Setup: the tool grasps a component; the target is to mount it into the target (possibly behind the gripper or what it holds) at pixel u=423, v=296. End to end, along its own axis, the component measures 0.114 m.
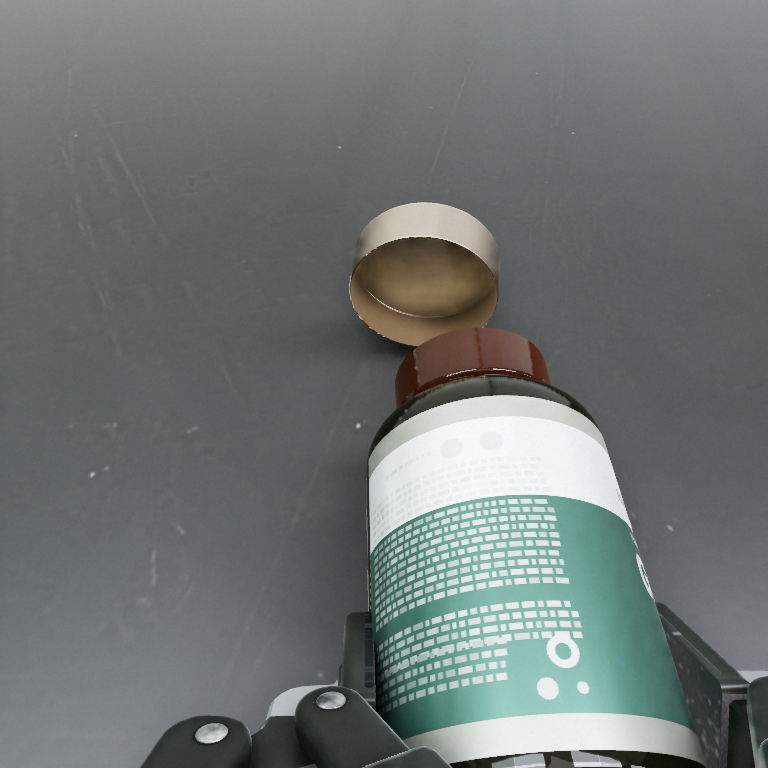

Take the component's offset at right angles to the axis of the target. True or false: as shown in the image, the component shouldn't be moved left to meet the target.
False
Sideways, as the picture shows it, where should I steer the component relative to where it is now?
Further left
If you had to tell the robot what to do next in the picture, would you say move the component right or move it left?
I'd say move it left.
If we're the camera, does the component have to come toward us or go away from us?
away from us
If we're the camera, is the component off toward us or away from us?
toward us
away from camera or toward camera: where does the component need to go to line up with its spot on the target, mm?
away from camera, 6.6 mm
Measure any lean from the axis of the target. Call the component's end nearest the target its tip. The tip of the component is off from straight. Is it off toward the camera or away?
away
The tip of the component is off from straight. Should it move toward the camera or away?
toward
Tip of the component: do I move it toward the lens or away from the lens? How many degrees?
Toward the lens, 2°
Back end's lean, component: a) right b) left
a
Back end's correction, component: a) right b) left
b
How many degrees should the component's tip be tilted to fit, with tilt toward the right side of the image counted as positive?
8°
